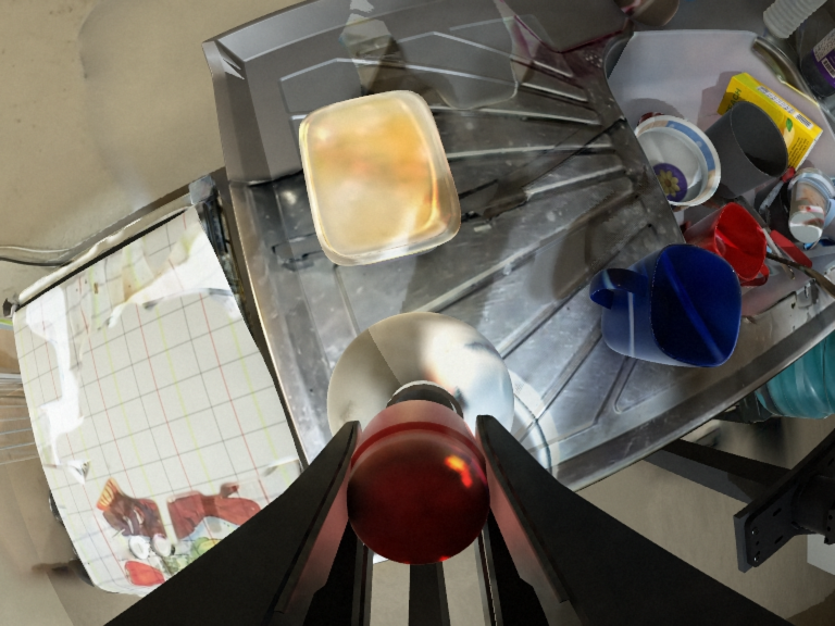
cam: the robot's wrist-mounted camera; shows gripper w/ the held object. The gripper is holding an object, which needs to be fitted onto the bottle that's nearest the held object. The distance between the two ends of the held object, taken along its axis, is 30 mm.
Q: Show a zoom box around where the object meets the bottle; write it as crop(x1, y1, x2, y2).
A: crop(350, 350, 550, 550)
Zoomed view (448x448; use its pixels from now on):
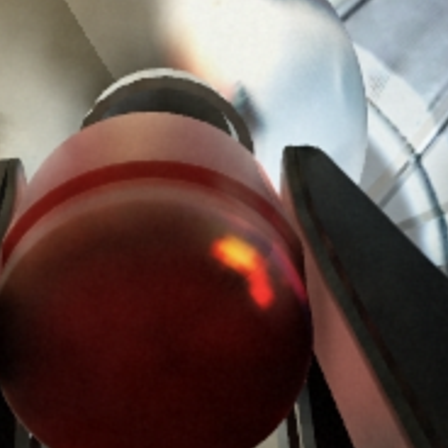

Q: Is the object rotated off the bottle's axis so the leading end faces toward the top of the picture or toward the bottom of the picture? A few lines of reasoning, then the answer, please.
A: Leading end at (151,236)
30 mm back along its center line: (153,360)
If it were straight, that would be at (152,326)
The difference has a component of 35.4 px toward the bottom of the picture
At about 12.02 px/mm, that's 35.4 / 12.02 = 2.9 mm
Its rear end leans asin(2.9 / 30) = 6° that way, so its leading end points toward the top of the picture
Final answer: up

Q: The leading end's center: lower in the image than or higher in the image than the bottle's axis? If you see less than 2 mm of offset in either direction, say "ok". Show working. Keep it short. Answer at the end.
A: Leading end at (151,236), bottle at (163,166)
Gap along the axis ≈ 15.0 mm
Pushed straight on, it lands at (150,208)
Its miss has a component of 41.3 px toward the bottom of the picture
Scale that way ≈ 7.99 px/mm
Offset = 41.3 / 7.99 = 5.2 mm
Final answer: lower

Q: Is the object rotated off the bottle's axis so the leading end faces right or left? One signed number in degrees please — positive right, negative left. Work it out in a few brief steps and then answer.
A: Leading end at (151,236)
30 mm back along its center line: (153,360)
If it were straight, that would be at (152,326)
The difference has a component of 0.6 px right
At about 13.23 px/mm, that's 0.6 / 13.23 = 0.0 mm
Its rear end leans asin(0.0 / 30) = 0° that way
Final answer: 0
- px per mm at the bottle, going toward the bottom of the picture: 8.1
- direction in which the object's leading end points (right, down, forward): [-0.01, 0.01, 1.00]
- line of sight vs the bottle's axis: 9 degrees
